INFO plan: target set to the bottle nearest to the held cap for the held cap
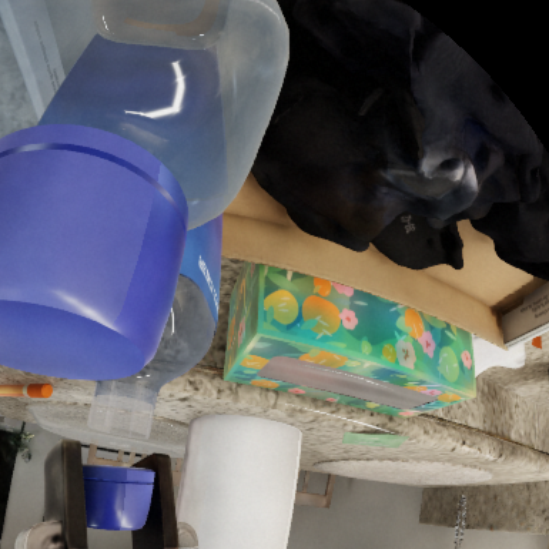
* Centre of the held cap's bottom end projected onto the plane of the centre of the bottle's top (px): (119, 429)
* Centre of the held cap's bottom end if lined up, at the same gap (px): (111, 467)
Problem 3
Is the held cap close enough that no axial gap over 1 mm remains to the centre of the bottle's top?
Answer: No
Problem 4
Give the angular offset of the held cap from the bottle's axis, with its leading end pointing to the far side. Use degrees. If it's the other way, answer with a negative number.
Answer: 1
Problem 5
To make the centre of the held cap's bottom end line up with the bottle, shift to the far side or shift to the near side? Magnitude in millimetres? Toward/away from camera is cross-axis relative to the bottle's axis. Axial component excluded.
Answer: Unclear from this view: somewhere between 1.0 mm to the far side and 21.0 mm to the far side. I'd look again from closer, or from another side.
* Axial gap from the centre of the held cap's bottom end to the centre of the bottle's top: 14.2 mm
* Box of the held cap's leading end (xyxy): [69, 463, 154, 470]
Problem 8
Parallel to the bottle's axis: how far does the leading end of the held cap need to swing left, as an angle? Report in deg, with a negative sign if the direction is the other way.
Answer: -7
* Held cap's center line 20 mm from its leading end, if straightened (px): (101, 519)
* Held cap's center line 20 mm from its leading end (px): (108, 520)
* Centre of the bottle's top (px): (118, 431)
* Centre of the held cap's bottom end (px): (112, 467)
